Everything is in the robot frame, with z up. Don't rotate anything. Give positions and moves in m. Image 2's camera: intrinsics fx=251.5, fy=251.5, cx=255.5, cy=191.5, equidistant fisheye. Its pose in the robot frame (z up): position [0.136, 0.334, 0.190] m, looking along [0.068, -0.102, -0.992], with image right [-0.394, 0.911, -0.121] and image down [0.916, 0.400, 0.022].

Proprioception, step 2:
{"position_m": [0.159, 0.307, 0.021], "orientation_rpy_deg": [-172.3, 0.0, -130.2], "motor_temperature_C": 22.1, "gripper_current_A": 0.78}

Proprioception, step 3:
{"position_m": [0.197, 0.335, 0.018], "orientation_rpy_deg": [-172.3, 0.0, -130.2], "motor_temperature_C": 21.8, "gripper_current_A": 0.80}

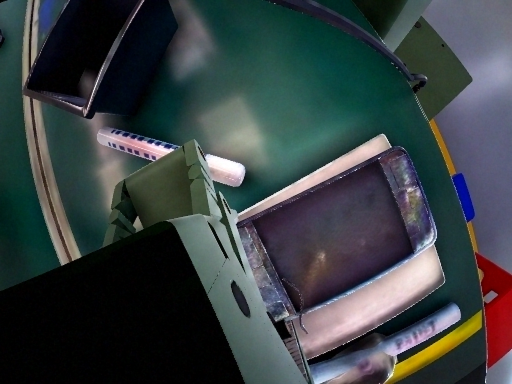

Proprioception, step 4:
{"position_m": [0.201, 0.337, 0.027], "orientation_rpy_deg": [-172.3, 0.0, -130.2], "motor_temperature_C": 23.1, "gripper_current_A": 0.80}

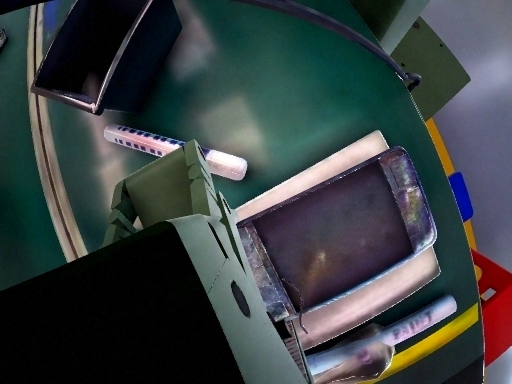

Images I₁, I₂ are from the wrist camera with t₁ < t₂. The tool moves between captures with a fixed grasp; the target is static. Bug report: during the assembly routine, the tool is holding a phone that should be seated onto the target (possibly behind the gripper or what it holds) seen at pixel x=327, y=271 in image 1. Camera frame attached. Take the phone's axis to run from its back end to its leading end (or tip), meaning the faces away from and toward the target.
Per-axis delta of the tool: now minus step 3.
[0.004, 0.002, 0.009]

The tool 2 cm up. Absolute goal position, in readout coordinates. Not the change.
[0.201, 0.337, 0.047]
